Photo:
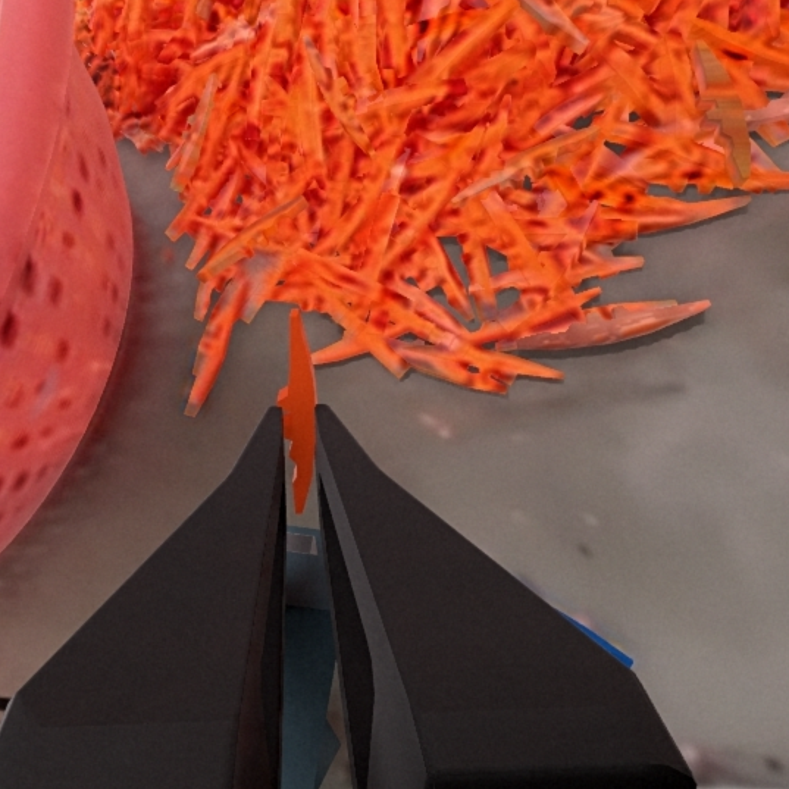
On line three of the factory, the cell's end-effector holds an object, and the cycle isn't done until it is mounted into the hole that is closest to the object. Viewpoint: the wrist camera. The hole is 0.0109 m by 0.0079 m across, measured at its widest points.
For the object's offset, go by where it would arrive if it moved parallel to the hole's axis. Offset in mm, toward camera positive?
7.2 mm

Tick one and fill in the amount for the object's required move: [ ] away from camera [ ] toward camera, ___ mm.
Away from camera, 7.2 mm

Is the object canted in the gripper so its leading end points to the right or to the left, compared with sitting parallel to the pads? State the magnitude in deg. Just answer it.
left, 1°

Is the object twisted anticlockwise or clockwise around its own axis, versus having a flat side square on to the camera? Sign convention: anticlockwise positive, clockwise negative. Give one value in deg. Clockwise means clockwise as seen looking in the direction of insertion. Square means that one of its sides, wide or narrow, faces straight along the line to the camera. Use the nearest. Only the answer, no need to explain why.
-4

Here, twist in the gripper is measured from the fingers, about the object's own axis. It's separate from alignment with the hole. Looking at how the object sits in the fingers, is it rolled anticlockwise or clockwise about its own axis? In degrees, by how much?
clockwise, 6°

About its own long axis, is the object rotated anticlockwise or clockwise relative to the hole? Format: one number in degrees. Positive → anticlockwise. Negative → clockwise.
-7

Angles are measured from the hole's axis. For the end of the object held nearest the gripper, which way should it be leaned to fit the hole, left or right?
right

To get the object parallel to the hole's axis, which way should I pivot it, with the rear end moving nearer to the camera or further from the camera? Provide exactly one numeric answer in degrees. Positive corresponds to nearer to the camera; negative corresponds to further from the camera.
-14

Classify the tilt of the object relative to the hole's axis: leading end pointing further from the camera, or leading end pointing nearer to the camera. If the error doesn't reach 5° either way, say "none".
further
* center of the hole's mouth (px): (293, 542)
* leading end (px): (300, 505)
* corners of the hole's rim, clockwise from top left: (271, 530), (313, 536), (315, 554), (272, 548)
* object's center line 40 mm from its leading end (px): (298, 348)
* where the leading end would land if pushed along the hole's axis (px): (291, 558)
